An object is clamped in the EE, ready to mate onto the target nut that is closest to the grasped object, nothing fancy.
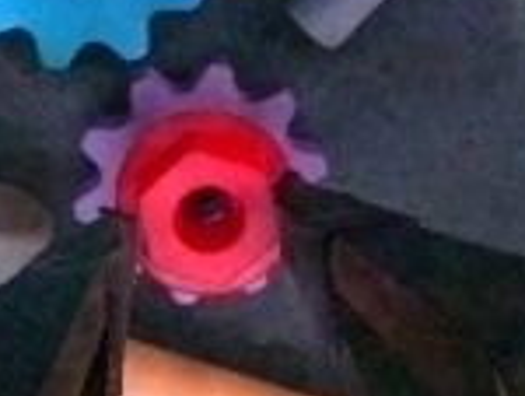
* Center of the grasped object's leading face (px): (204, 193)
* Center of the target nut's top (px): (208, 217)
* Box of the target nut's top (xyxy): [120, 133, 297, 297]
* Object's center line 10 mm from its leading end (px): (207, 213)
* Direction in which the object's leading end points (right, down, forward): [-0.04, -0.29, 0.96]
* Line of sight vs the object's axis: 22 degrees
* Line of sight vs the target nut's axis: 24 degrees
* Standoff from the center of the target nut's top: 0.1 mm
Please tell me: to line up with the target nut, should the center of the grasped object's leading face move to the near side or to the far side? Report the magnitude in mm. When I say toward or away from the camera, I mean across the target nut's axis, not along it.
Far side, 5.2 mm
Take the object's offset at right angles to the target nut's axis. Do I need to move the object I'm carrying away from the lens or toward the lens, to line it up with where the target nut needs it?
I need to move it away from the lens.
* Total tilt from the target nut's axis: 0 degrees
